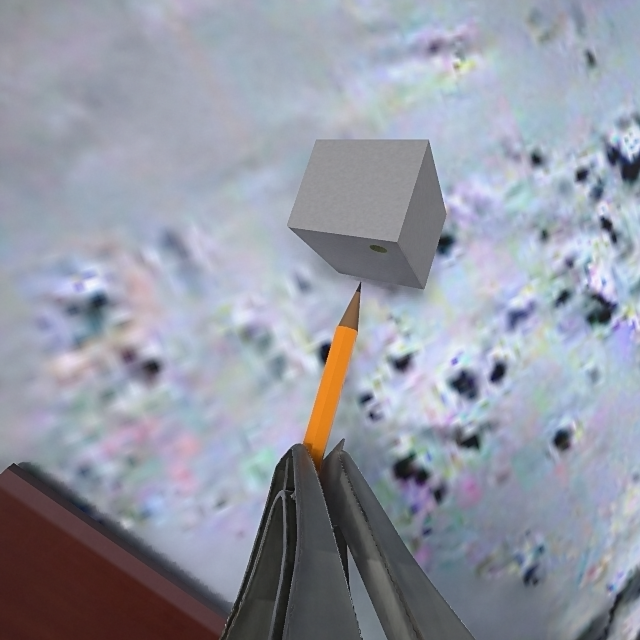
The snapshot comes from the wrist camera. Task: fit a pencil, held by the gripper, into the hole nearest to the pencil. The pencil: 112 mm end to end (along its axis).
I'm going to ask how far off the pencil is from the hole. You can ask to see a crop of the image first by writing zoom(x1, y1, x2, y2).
zoom(260, 180, 440, 360)
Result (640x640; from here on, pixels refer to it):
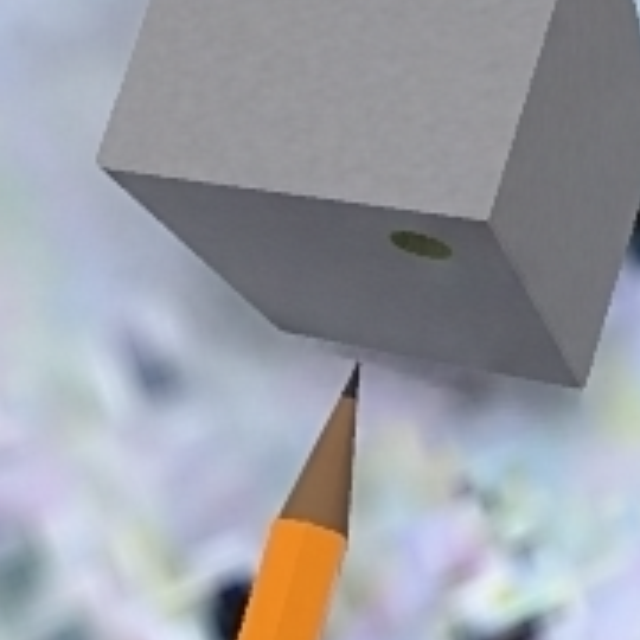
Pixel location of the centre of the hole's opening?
(420, 245)
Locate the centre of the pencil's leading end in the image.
(359, 360)
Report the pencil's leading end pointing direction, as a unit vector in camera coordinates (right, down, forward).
[0.28, -0.94, 0.19]
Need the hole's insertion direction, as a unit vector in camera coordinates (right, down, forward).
[0.31, -0.95, 0.10]
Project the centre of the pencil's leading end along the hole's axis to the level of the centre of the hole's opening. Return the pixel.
(392, 254)
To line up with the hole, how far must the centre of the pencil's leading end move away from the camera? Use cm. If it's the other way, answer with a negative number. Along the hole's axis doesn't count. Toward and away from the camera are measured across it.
-0.48
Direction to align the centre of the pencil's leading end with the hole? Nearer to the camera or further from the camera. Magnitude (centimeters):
nearer, 0.48 cm
